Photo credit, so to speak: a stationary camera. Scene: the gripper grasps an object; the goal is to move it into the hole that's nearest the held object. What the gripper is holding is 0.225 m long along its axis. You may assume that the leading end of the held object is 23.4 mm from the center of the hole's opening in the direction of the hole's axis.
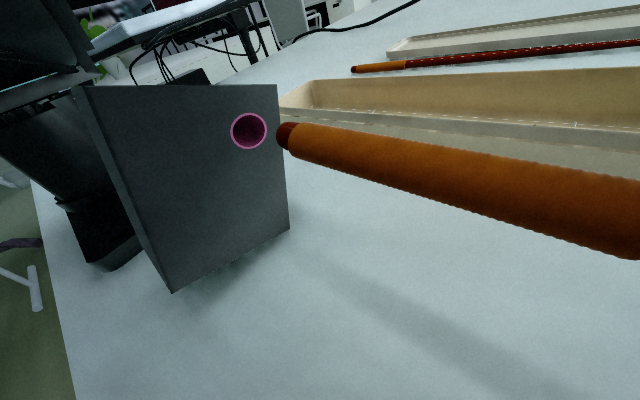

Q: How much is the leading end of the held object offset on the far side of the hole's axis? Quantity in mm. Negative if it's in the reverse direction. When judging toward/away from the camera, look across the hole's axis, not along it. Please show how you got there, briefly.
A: Leading end at (282, 134), hole at (249, 131)
Gap along the axis ≈ 23.4 mm
Pushed straight in, it lands at (236, 126)
Its miss has a component of 13.4 px closer to the camera
Scale that way ≈ 2.8 px/mm
Offset = 13.4 / 2.8 = 4.8 mm
Answer: -4.8
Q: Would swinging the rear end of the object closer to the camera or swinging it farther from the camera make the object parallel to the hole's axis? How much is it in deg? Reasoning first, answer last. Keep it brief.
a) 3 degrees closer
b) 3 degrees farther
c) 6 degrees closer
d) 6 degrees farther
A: If it were straight, the object would be seen about 39° from end-on
It's seen about 42° from end-on
Its rear end leans 42 - 39 = 3° farther from the camera, so its leading end points closer to the camera
Answer: a
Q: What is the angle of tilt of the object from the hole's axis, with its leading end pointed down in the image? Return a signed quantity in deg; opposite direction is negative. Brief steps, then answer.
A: Leading end at (282, 134)
50 mm back along its center line: (529, 195)
If it were straight, that would be at (537, 180)
The difference has a component of 17.4 px down in the image
At about 8.1 px/mm, that's 17.4 / 8.1 = 2.1 mm
Its rear end leans asin(2.1 / 50) = 2° that way, so its leading end points up in the image
Answer: -2
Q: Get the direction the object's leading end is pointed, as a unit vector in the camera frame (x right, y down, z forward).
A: [-0.75, -0.33, 0.57]
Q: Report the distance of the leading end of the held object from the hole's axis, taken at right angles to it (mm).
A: 4.9
